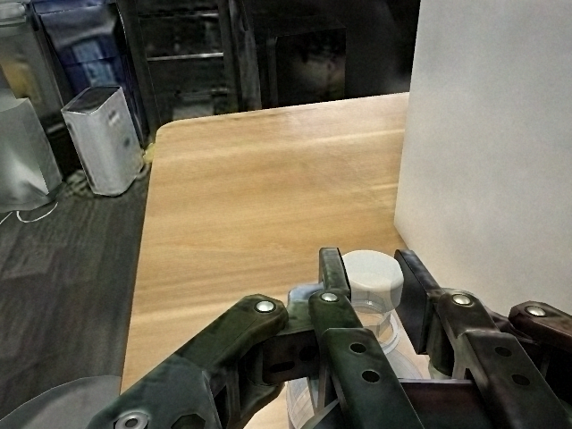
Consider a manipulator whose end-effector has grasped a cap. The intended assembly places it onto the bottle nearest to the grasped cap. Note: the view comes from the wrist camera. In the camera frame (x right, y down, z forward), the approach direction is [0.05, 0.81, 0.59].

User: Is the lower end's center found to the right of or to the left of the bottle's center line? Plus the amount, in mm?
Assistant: Right, 0.5 mm
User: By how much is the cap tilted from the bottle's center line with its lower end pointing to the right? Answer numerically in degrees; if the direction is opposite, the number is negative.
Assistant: -2
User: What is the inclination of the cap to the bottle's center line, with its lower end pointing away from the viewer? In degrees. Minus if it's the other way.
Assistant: -9
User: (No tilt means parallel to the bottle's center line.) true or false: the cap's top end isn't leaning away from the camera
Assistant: false
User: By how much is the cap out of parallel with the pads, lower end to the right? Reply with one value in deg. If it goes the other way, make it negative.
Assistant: +1
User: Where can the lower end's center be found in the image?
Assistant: x=367, y=291
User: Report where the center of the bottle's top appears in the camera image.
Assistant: x=364, y=306
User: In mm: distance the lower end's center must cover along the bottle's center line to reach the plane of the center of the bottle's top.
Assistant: 8.0 mm
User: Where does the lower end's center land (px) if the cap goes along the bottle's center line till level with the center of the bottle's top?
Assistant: x=365, y=306
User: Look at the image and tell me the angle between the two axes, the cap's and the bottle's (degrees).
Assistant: 9°
